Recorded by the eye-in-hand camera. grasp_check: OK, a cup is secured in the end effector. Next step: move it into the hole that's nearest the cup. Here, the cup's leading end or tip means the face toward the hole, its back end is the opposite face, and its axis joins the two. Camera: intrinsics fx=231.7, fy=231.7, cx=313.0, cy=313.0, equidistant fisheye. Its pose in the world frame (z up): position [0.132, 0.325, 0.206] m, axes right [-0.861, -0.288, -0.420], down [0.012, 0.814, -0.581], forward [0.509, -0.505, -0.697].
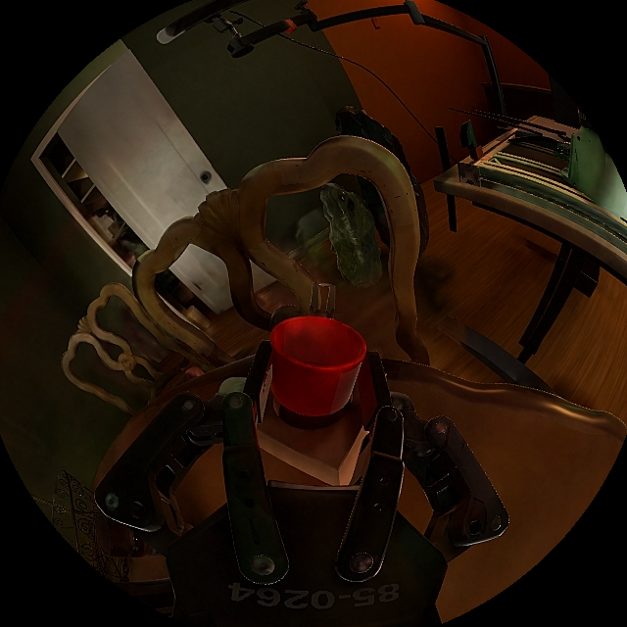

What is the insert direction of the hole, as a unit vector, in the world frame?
[0.18, 0.40, -0.90]

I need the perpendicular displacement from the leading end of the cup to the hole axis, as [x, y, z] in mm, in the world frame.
[-0.4, 1.3, 0.5]

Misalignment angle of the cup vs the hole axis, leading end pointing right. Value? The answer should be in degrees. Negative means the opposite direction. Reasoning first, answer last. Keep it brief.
Leading end at [311, 386]
30 mm back along its center line: [317, 346]
If it were straight, that would be at [304, 349]
The difference has a component of 13.9 px right
At about 1.86 px/mm, that's 13.9 / 1.86 = 7.5 mm
Its back end leans asin(7.5 / 30) = 14° that way, so its leading end points left
So: -14

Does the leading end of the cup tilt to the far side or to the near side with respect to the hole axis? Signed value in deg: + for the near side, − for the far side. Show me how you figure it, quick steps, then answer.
Leading end at [311, 386]
30 mm back along its center line: [317, 346]
If it were straight, that would be at [304, 349]
The difference has a component of 2.2 px to the far side
At about 1.18 px/mm, that's 2.2 / 1.18 = 1.9 mm
Its back end leans asin(1.9 / 30) = 4° that way, so its leading end points to the near side
So: 4

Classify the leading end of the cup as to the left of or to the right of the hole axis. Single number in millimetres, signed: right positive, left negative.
0.5

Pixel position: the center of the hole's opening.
[312, 395]

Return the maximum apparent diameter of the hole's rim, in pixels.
80

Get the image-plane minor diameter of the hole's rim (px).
61

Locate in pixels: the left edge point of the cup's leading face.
[270, 385]

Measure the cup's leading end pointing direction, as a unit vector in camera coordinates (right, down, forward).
[-0.12, 0.89, 0.43]

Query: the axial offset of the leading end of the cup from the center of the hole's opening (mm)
7.8

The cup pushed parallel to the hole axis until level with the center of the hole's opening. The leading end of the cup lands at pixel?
[312, 393]
